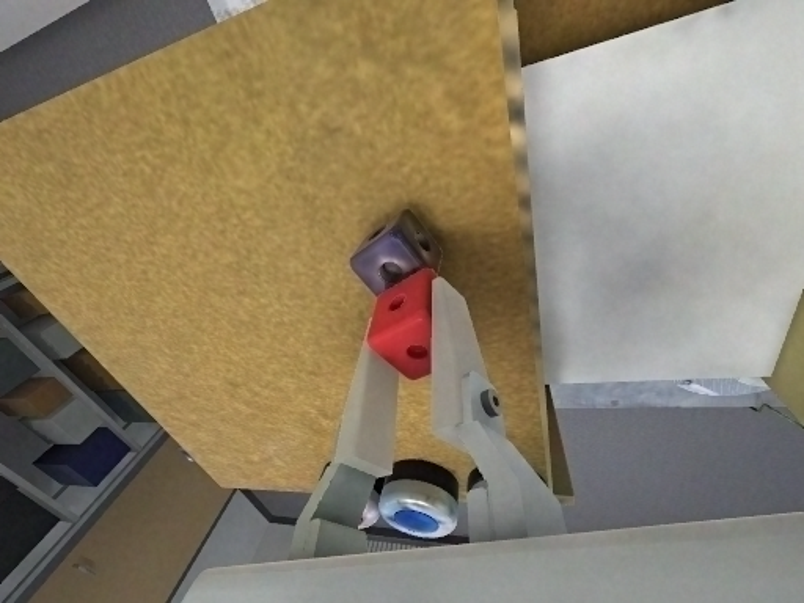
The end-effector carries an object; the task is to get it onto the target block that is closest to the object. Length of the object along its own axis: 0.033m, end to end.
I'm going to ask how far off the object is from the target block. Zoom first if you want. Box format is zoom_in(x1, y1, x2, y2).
zoom_in(360, 160, 600, 400)
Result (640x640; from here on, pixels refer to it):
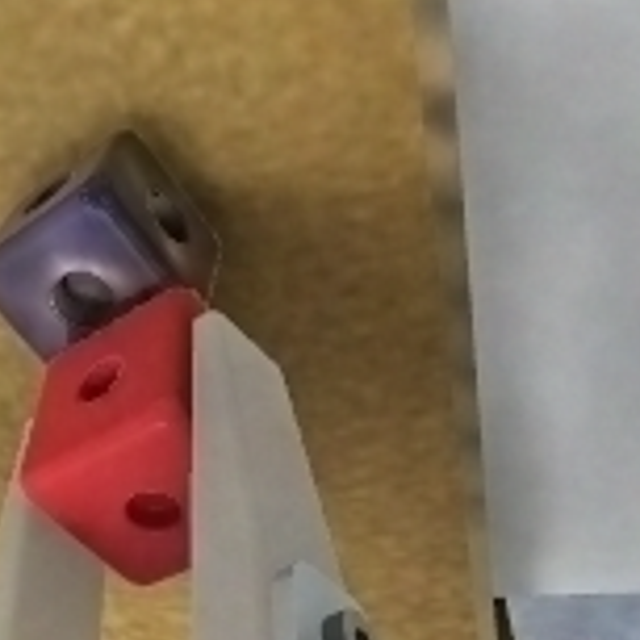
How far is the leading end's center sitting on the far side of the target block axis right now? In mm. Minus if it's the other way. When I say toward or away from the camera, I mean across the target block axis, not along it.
+5.7
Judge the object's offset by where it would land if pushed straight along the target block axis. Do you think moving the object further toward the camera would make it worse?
No
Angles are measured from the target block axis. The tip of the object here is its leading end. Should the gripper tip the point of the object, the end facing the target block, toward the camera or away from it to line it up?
Away from it
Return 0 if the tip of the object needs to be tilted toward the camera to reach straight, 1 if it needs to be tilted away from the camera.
1
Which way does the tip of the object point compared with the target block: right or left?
Left
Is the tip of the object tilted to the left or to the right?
The tip is tilted to the left.
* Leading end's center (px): (167, 375)
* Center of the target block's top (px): (81, 302)
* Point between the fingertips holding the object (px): (149, 393)
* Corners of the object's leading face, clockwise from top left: (45, 358), (185, 274), (290, 393), (152, 459)
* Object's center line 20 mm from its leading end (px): (159, 452)
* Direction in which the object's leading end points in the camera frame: [0.11, -0.66, 0.75]
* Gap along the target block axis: 4.7 mm
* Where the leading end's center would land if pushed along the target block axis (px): (171, 361)
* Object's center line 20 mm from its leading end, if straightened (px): (148, 441)
